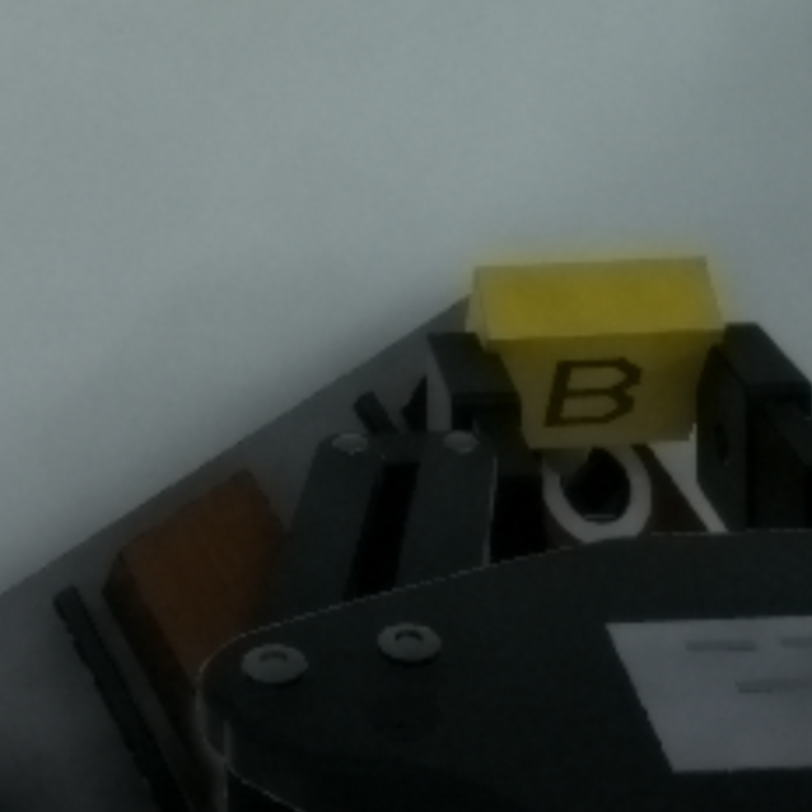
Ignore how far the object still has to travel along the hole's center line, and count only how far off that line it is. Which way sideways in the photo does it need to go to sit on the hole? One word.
right

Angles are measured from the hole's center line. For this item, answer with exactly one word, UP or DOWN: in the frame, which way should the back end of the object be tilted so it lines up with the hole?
DOWN

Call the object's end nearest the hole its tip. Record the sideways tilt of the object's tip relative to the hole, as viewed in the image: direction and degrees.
Right, 9°

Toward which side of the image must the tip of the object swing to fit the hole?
Left

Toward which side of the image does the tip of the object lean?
Right

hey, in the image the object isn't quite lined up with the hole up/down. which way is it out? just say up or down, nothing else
up

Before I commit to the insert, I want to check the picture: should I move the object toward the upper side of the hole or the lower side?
Move it toward the lower side in the picture.

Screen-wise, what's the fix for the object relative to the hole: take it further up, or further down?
Take it further down on the screen.
